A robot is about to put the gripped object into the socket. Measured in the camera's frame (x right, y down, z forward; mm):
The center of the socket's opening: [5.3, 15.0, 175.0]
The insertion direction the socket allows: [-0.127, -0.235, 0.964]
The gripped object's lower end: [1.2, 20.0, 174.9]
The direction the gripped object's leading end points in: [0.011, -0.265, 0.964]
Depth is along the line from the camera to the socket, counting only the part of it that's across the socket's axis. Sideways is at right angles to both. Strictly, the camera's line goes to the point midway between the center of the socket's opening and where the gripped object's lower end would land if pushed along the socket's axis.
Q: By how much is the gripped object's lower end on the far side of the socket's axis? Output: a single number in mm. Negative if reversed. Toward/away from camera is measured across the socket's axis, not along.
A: 3
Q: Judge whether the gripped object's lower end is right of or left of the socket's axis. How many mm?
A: left, 6 mm
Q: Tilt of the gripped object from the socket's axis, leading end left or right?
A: right
